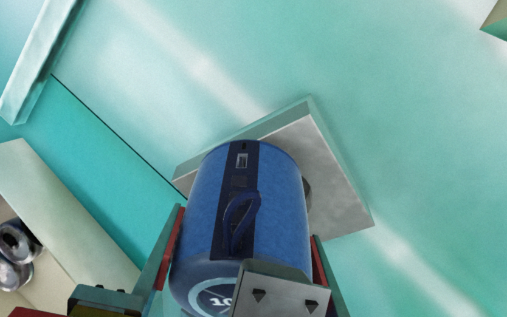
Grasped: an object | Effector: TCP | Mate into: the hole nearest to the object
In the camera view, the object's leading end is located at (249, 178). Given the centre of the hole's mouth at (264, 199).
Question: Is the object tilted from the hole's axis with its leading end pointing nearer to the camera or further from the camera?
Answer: Nearer
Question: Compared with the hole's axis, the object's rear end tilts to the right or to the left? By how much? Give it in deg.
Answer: Left, 0.5°
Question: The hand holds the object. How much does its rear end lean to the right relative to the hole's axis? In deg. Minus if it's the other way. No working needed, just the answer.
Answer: -0.5
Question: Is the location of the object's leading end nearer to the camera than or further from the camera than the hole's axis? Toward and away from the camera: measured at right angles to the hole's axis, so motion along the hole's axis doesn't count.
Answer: Nearer
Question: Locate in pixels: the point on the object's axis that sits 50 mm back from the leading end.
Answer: (244, 237)
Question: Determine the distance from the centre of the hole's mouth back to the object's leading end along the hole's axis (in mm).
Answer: 8.0 mm
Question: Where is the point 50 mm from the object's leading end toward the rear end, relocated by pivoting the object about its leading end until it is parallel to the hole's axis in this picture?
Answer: (244, 234)
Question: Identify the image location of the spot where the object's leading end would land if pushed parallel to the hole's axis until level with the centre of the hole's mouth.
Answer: (249, 171)
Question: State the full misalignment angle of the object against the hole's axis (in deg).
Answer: 3.3°
